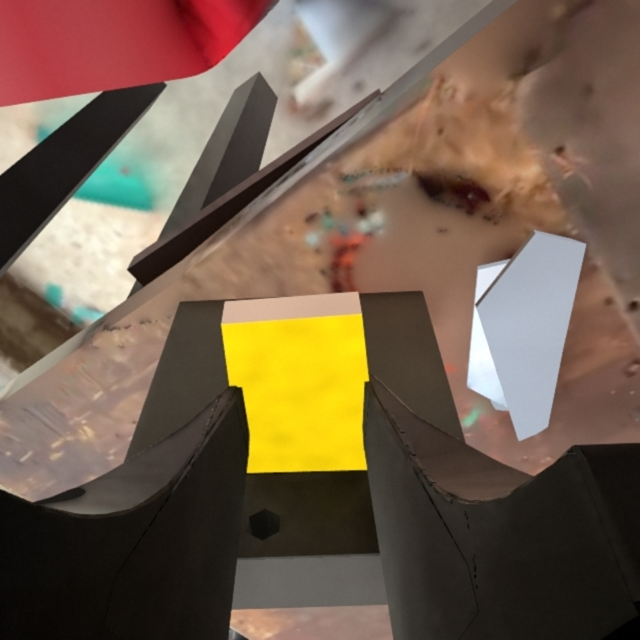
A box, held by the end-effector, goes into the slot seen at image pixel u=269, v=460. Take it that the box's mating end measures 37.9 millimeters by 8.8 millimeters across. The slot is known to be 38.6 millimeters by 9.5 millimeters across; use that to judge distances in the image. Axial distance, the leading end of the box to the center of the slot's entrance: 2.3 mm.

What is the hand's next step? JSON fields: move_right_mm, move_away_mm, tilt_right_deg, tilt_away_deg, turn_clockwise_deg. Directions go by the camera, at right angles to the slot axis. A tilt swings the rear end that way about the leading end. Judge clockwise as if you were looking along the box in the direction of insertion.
{"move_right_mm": -11.4, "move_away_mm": 3.2, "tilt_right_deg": -3, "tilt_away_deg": 2, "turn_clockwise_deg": 2}
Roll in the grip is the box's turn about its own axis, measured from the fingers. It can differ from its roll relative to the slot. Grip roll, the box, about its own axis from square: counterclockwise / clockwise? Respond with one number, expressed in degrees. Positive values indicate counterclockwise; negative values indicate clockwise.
1
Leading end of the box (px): [309, 458]
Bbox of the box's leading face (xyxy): [241, 444, 378, 472]
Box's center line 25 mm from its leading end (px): [309, 393]
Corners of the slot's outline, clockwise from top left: [204, 450], [336, 445], [337, 471], [199, 476]
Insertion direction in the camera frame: [0.05, 0.82, 0.57]
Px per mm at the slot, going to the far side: 2.7
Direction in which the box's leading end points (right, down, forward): [-0.01, 0.80, 0.59]
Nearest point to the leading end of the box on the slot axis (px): [268, 455]
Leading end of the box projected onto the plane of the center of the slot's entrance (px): [310, 464]
